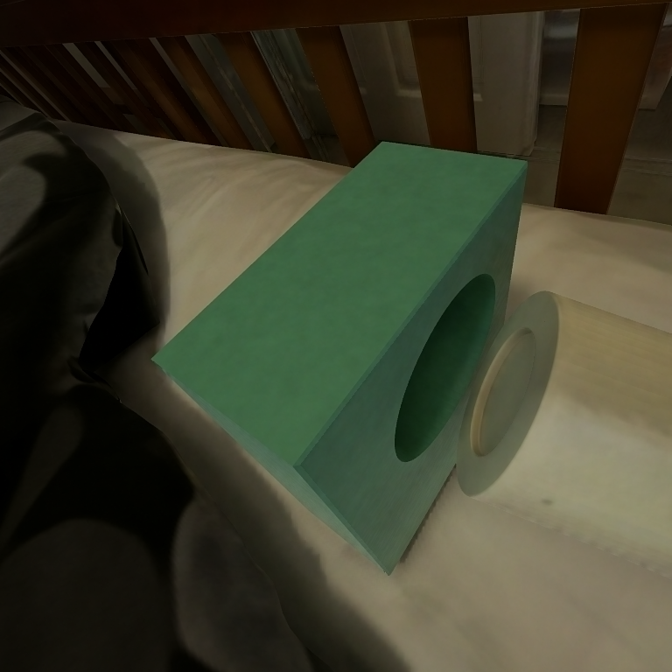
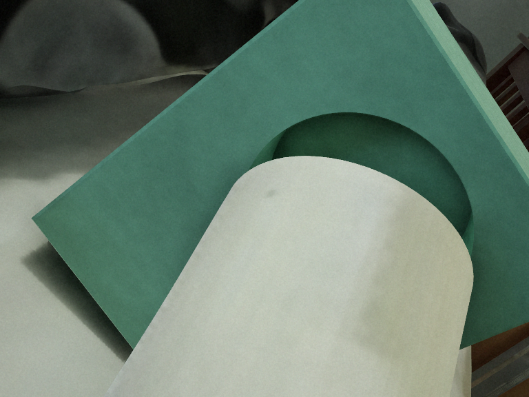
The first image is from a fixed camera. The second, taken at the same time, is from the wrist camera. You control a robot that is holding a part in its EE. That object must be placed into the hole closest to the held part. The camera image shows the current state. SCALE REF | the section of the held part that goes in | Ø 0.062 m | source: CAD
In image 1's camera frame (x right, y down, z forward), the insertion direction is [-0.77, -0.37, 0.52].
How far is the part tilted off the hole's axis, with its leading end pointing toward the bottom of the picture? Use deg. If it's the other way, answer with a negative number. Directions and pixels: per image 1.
3

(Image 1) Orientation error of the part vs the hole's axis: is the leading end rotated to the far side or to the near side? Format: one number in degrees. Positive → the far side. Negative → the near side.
-25

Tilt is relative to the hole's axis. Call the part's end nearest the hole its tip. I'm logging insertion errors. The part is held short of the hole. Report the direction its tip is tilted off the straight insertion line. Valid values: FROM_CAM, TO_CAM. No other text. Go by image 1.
TO_CAM

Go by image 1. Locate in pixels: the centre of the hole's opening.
[450, 371]

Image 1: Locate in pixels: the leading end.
[498, 390]

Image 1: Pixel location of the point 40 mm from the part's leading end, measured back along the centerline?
[636, 443]

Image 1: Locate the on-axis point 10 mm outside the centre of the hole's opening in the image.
[481, 385]

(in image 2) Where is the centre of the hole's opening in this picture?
[349, 228]

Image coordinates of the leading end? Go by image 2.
[341, 252]

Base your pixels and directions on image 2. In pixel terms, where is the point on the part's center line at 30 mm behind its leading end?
[298, 357]

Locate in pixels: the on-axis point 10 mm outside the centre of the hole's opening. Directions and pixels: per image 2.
[342, 243]

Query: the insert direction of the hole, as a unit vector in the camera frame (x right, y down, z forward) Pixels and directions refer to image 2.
[0.31, -0.34, 0.89]

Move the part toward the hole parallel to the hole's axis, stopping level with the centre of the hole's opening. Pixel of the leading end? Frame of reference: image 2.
[351, 229]

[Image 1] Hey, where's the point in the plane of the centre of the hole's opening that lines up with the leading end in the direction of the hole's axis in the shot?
[450, 369]

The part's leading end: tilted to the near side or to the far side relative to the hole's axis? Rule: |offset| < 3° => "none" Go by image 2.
Near side

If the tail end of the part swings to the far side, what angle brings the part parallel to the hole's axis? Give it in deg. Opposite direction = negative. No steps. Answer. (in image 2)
-25
